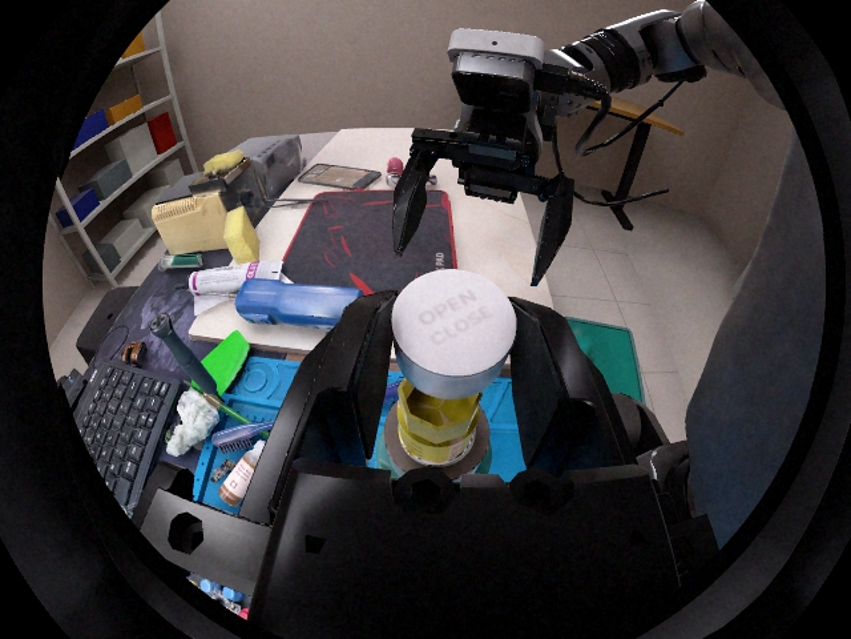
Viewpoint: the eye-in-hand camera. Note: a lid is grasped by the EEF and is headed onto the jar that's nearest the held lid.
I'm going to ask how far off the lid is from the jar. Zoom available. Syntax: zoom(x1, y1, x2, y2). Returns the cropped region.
zoom(360, 300, 560, 500)
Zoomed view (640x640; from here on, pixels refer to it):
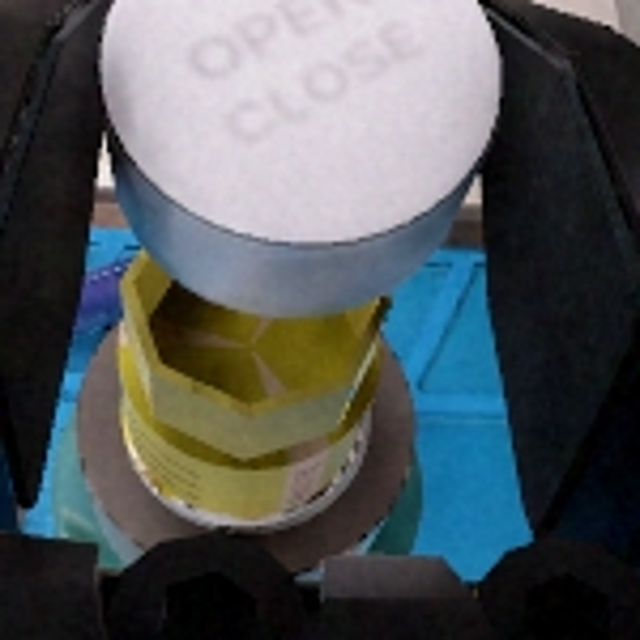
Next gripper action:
Tilt the lid's back end 9° farther from the camera, pivoting on its lower end. Shift the lid 1.6 mm left and 4.2 mm closer to the camera. Then push it straight on.
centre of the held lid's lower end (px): [289, 150]
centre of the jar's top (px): [256, 291]
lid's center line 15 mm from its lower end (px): [301, 69]
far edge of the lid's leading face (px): [304, 6]
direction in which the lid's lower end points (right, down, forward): [0.00, 0.53, 0.85]
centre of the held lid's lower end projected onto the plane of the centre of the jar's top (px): [274, 261]
